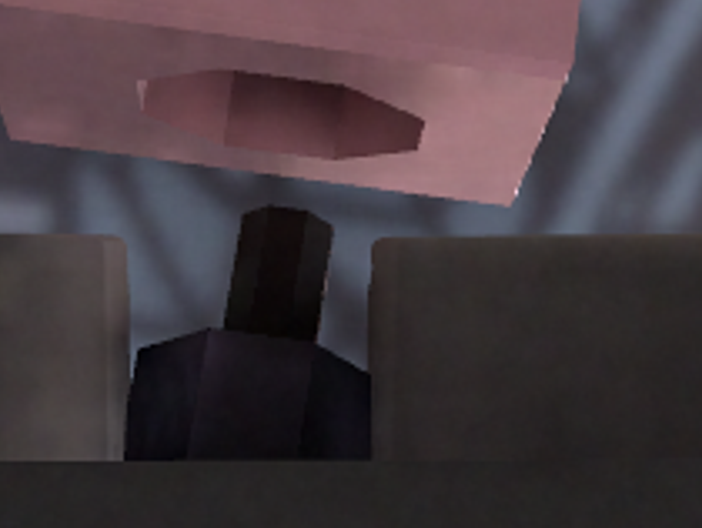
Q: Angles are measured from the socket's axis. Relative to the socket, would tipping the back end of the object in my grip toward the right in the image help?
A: Yes

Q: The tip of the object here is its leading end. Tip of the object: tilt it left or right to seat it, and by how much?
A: Left by 2°

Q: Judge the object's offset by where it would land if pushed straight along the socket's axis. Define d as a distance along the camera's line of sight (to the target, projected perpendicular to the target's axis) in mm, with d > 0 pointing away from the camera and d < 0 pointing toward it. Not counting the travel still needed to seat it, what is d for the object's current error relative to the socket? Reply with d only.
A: 5.9

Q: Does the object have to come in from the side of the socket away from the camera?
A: Yes

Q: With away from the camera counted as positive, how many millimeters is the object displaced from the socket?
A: 5.9 mm

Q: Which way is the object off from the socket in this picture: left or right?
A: right

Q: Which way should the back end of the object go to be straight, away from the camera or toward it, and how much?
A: Away from the camera, 14 degrees.
